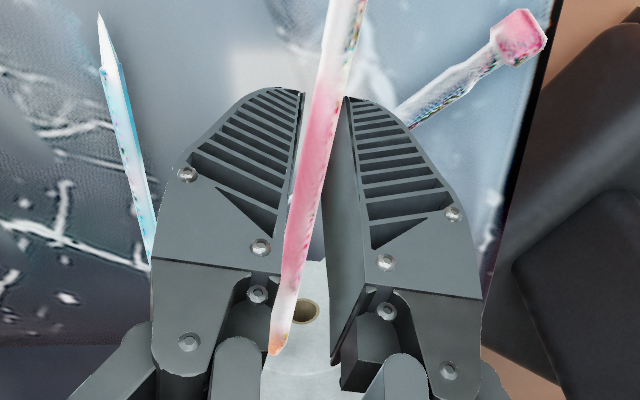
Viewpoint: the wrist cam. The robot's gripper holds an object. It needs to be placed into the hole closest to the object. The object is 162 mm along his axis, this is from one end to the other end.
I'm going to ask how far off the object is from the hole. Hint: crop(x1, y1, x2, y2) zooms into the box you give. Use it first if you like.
crop(190, 230, 360, 400)
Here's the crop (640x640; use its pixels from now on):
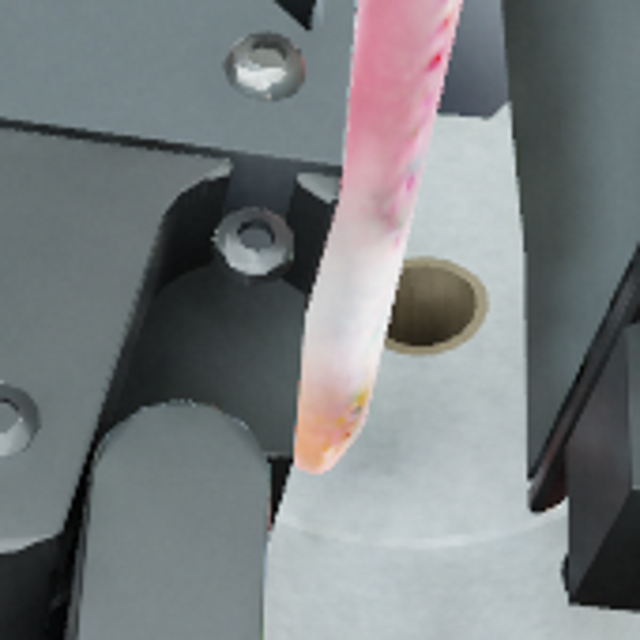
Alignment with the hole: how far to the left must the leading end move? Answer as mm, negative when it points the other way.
-10
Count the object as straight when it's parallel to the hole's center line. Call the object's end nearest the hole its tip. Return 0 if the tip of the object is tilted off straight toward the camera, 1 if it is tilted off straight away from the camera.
0
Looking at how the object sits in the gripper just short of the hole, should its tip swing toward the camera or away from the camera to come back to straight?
Its tip should swing 6° away from the camera.
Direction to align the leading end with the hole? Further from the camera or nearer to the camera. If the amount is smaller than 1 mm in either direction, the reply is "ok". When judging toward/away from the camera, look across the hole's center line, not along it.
Further
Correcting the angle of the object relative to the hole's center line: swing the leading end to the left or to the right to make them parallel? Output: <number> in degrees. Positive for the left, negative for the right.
-12
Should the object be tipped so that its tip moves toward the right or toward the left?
Its tip should move toward the right.
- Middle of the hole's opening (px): (422, 304)
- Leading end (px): (312, 455)
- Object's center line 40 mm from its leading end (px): (394, 67)
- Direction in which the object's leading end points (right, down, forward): [-0.19, 0.85, 0.49]
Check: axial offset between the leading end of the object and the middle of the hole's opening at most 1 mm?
No
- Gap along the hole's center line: 5 mm
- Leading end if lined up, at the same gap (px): (421, 269)
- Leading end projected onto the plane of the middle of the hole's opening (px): (315, 491)
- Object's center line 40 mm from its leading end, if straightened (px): (282, 102)
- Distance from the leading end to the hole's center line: 23 mm
